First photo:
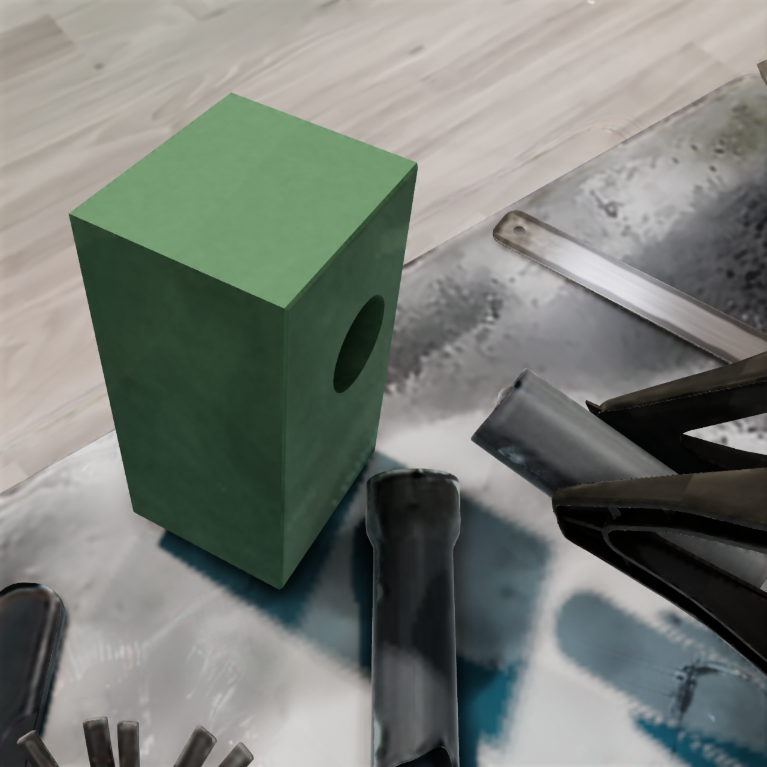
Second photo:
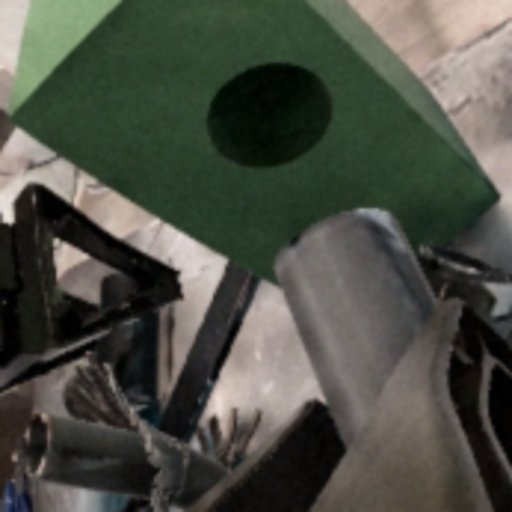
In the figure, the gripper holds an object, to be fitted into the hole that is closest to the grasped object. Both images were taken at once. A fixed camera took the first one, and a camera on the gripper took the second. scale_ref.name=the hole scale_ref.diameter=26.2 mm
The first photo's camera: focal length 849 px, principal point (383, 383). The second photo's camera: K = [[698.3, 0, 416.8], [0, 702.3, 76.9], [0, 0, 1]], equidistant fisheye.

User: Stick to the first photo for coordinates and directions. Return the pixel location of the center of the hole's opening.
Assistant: (359, 344)
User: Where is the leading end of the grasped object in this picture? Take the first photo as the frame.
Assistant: (496, 402)
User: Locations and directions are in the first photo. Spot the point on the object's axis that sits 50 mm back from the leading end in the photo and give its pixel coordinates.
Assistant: (672, 527)
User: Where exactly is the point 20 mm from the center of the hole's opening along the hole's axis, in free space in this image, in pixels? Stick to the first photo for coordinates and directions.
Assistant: (432, 376)
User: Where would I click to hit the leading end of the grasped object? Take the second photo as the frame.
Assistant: (334, 243)
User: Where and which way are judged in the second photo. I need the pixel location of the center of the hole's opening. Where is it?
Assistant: (270, 118)
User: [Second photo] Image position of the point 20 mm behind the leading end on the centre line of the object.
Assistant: (381, 349)
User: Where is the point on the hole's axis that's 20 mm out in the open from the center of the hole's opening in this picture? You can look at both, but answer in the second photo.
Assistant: (293, 183)
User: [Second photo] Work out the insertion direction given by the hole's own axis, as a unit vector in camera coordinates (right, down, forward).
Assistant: [-0.36, -0.54, 0.76]
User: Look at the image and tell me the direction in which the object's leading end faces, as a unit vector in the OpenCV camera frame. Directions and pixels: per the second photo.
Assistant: [-0.41, -0.70, 0.58]
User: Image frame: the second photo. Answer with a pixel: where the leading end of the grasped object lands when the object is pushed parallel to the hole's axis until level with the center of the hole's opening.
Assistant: (285, 115)
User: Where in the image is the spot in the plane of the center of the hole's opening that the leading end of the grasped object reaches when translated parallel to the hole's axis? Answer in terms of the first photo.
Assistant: (363, 343)
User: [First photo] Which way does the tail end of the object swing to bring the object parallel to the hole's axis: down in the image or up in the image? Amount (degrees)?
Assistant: up, 12°
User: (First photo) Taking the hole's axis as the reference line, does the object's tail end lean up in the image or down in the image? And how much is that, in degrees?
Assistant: down, 12°
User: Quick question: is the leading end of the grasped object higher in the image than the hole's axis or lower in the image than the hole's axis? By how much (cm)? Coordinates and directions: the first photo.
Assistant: higher, 0.06 cm
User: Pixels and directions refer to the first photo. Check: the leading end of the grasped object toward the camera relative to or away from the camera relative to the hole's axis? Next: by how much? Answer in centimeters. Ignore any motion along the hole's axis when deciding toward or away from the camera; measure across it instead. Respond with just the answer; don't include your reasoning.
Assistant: away, 0.31 cm
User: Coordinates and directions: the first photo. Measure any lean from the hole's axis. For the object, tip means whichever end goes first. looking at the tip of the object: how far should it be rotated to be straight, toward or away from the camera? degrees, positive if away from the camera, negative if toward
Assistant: +7°
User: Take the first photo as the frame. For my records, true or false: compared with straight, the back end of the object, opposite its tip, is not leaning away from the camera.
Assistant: False
